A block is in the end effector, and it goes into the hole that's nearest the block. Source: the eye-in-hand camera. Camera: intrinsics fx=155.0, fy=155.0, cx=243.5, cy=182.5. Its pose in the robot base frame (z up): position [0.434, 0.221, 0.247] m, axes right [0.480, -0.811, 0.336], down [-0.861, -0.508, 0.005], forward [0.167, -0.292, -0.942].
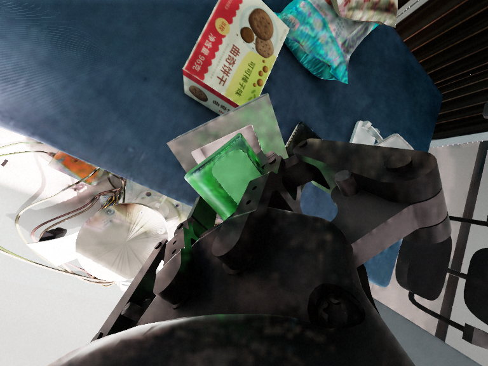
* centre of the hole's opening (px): [236, 170]
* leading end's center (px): [235, 180]
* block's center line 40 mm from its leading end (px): [233, 198]
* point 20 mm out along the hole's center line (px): [235, 178]
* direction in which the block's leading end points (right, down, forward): [-0.01, -0.36, 0.93]
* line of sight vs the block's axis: 20°
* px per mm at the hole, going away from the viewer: 0.9
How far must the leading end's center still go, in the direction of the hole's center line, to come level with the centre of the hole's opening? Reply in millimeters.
Hard to tell from this far: roughly 0 to 16 mm. A closer look would help.
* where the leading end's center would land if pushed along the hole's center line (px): [235, 174]
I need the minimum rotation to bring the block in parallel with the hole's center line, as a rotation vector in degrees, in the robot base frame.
[4, -5, 3]
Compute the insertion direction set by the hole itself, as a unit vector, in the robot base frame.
[0.53, 0.00, -0.85]
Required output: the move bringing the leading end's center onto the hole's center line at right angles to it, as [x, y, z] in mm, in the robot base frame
[4.0, 2.8, 2.5]
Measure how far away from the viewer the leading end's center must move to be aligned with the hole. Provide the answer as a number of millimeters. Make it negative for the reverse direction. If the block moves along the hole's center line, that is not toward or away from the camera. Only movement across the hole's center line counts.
-5.5
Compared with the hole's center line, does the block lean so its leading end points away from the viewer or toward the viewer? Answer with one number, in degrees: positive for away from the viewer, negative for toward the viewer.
7
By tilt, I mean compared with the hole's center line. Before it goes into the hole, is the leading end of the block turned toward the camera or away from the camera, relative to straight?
away
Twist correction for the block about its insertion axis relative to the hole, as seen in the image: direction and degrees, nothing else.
clockwise 12°
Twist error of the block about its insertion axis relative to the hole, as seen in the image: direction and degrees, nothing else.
counterclockwise 12°
